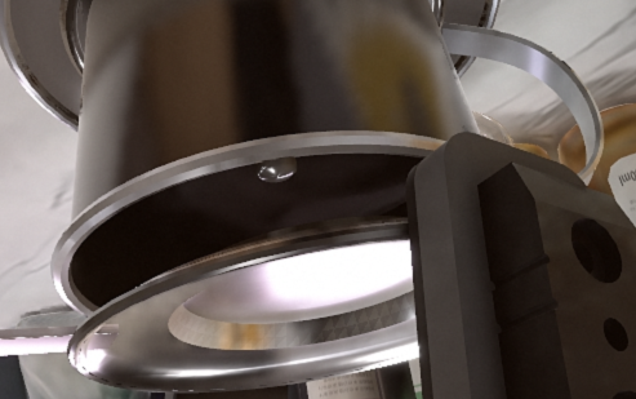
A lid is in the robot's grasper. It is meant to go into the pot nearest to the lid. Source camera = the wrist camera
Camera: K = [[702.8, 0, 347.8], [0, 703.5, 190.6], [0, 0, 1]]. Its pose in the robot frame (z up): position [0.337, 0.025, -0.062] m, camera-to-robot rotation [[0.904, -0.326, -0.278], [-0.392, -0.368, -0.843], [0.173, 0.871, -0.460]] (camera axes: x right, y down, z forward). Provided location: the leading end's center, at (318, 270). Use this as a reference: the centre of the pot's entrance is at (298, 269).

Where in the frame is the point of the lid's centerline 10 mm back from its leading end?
(330, 333)
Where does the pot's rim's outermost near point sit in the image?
(277, 161)
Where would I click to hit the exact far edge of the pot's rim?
(310, 331)
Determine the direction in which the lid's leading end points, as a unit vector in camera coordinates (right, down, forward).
[-0.19, -0.89, 0.41]
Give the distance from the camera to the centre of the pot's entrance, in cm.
11.6 cm
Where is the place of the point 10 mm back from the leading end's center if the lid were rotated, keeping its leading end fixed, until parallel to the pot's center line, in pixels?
(329, 332)
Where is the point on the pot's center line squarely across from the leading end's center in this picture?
(301, 288)
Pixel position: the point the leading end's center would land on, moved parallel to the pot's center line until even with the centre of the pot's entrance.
(315, 249)
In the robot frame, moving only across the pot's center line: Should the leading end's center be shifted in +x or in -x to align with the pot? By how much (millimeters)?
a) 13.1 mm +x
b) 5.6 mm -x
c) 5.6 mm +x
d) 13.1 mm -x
b
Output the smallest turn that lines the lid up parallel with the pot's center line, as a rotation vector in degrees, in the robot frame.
[-3, 0, 0]
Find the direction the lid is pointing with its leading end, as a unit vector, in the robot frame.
[0.01, 0.05, -1.00]
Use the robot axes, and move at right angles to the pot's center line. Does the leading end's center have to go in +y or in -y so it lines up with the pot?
-y
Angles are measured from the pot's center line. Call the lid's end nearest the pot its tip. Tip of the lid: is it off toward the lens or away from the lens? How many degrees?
Toward the lens, 3°
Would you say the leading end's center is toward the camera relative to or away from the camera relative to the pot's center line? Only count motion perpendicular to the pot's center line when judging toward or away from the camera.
Toward
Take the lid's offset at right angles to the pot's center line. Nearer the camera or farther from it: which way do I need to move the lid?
Farther from it.
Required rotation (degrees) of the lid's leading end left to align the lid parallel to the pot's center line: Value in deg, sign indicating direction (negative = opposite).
-1
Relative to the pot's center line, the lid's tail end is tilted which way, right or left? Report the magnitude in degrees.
Right, 1°
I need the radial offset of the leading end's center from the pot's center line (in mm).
7.5 mm
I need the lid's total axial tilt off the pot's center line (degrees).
3°
